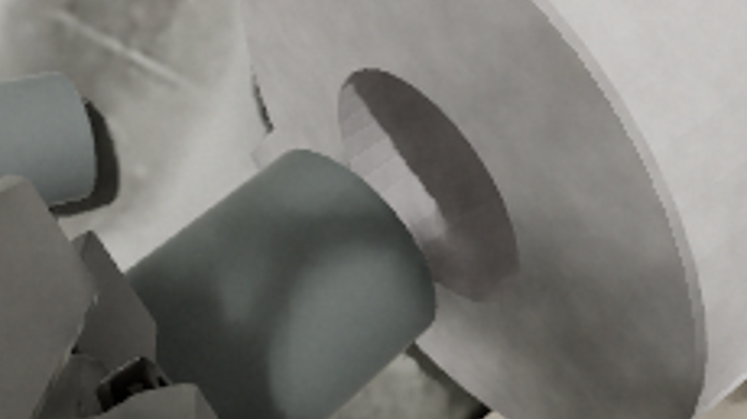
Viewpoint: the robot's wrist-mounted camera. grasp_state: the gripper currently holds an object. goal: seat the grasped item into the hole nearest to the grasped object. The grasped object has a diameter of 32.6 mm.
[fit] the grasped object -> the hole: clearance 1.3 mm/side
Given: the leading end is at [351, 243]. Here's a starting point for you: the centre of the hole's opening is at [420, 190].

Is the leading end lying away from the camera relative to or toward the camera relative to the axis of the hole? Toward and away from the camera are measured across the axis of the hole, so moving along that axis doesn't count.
away
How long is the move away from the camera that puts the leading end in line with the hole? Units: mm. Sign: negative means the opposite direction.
-14
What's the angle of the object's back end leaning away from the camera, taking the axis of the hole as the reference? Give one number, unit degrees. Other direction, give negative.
-6
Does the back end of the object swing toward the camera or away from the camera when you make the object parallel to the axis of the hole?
away
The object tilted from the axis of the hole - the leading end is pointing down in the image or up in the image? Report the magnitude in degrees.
up, 5°
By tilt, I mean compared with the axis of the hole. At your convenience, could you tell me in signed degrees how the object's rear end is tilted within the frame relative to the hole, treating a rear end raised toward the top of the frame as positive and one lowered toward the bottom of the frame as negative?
-5°
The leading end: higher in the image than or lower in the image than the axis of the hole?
lower
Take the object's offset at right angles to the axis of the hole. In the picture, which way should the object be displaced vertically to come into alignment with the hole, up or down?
Up
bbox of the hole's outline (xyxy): [338, 68, 518, 303]
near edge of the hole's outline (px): [476, 152]
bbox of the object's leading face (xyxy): [273, 147, 438, 332]
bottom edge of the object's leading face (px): [422, 331]
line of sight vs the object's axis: 64°
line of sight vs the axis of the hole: 65°
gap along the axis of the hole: 7 mm
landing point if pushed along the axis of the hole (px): [389, 218]
